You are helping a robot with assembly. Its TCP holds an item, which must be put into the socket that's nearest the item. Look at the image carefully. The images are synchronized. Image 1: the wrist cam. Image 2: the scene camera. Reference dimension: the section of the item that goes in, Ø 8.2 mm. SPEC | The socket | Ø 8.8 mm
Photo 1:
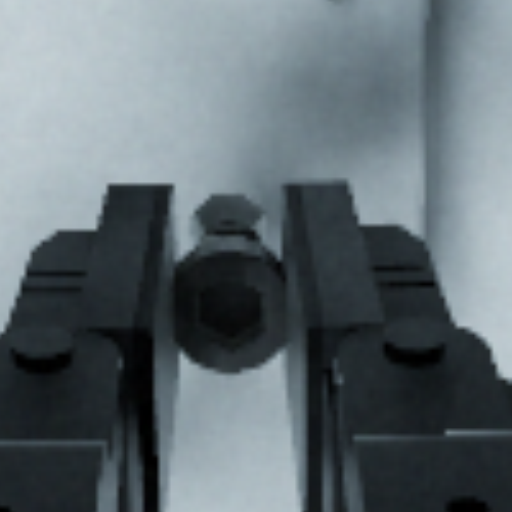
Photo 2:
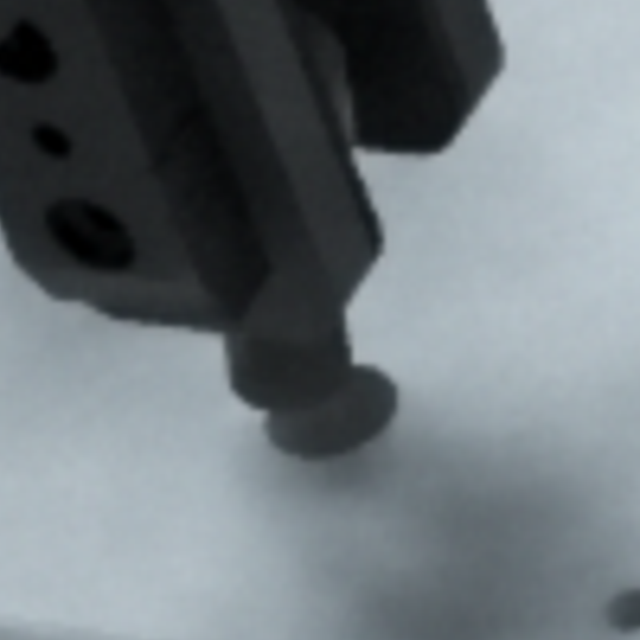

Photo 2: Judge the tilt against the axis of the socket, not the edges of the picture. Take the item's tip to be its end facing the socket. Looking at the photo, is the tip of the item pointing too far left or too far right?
It's pointing too far left.
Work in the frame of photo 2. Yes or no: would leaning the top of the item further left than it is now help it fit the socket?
yes
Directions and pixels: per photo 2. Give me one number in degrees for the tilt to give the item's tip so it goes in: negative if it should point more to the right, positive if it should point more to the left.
-7°
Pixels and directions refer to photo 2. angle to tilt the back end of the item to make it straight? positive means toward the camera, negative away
-6°
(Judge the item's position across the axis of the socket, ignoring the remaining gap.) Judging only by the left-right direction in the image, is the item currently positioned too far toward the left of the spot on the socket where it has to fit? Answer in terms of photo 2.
Yes
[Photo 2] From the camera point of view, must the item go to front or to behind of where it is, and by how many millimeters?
To front, 1 mm
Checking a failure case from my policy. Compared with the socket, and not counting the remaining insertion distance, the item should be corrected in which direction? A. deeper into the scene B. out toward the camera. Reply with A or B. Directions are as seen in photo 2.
B
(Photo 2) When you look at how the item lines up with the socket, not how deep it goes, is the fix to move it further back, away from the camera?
No
